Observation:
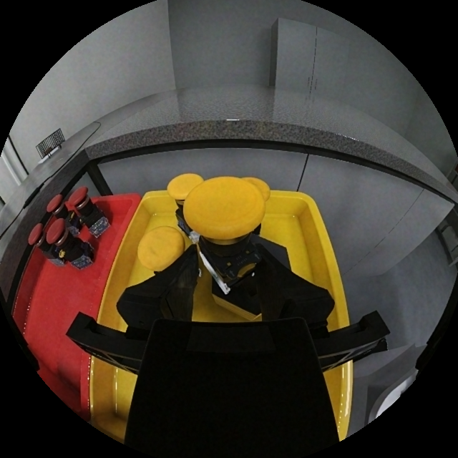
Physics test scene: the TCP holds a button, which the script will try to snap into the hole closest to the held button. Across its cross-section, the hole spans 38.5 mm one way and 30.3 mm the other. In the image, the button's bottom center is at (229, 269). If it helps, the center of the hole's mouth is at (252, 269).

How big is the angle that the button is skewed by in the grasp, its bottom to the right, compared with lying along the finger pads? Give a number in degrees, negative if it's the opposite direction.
3

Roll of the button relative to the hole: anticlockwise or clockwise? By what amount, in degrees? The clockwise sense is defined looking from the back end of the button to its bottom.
anticlockwise, 3 degrees

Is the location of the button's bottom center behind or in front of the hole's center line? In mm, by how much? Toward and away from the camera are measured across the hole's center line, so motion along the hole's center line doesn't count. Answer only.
in front, 4.5 mm

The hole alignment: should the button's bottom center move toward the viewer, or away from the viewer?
away

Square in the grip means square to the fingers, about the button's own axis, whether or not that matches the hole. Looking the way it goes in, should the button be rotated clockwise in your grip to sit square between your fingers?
Yes

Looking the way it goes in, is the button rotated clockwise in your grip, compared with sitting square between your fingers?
No
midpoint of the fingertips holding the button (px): (228, 253)
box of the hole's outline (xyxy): [225, 244, 280, 297]
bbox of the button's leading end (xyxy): [204, 247, 255, 294]
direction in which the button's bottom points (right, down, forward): [0.03, 0.62, 0.79]
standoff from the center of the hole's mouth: 4.0 mm
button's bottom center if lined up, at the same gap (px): (253, 267)
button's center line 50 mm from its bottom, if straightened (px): (227, 232)
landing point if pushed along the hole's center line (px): (229, 271)
